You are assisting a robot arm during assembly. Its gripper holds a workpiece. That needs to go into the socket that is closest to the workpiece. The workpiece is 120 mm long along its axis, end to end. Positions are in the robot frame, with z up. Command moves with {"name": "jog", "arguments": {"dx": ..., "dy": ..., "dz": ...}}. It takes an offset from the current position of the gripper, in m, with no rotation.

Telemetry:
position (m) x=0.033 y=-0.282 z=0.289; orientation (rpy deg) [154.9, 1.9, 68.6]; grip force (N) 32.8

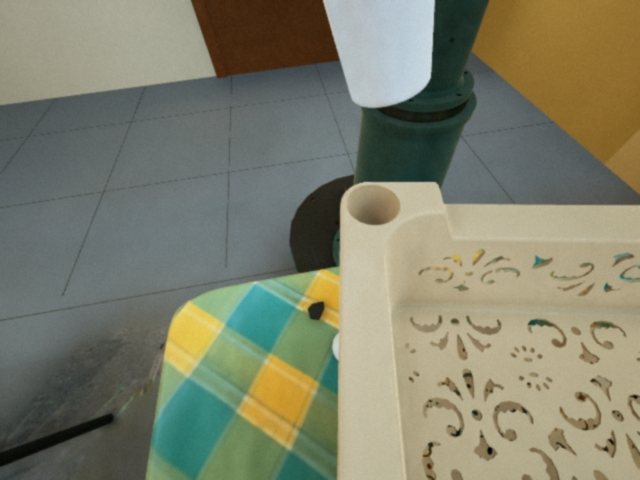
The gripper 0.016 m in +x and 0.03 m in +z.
{"name": "jog", "arguments": {"dx": 0.016, "dy": 0.000, "dz": 0.030}}
